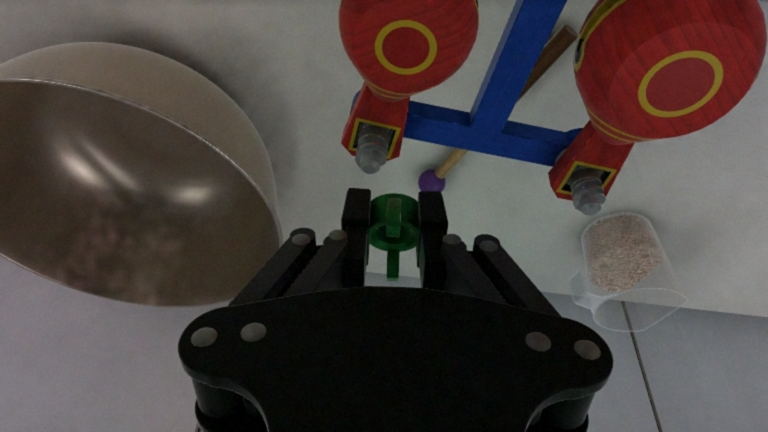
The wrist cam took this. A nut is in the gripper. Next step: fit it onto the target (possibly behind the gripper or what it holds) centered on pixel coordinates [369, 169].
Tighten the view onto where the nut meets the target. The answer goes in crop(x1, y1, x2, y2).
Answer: crop(300, 130, 460, 290)
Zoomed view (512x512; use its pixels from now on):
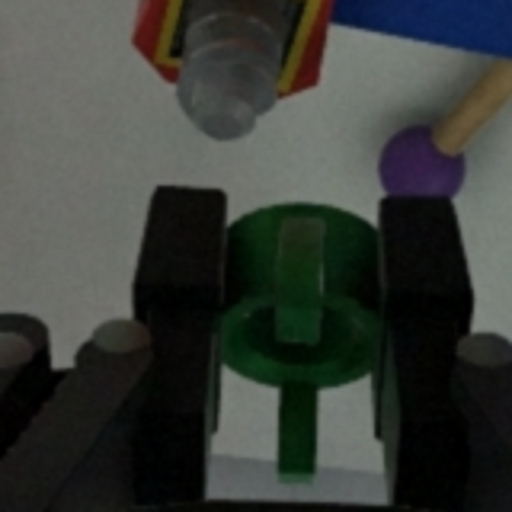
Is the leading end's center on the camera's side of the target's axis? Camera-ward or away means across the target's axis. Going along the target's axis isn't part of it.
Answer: no
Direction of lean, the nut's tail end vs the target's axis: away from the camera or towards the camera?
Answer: away
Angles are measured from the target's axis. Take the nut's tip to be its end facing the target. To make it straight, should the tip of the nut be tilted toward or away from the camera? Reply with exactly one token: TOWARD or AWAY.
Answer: AWAY
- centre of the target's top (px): (223, 126)
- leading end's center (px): (303, 253)
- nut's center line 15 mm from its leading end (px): (298, 377)
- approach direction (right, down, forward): [0.05, -0.77, 0.64]
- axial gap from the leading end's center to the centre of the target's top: 13.7 mm
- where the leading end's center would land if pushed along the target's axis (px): (308, 157)
